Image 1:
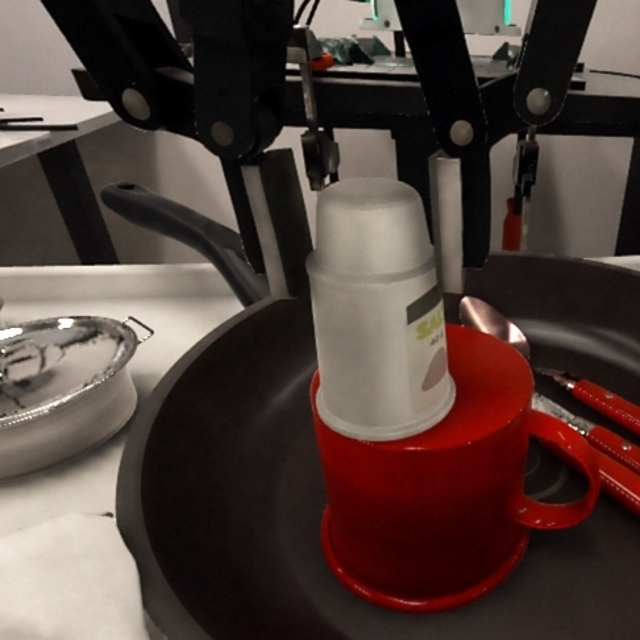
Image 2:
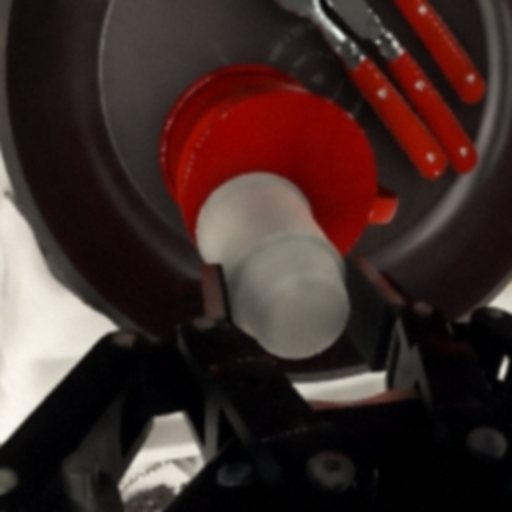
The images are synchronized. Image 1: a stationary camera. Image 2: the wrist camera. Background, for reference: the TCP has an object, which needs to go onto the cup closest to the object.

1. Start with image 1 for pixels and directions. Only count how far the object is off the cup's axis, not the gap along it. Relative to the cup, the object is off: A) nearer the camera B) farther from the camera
A
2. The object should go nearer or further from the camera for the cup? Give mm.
Further, 11.9 mm.
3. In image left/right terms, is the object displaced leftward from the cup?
Yes
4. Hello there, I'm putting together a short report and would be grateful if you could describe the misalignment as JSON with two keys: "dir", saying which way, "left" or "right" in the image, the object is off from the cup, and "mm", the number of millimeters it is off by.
{"dir": "left", "mm": 13.6}
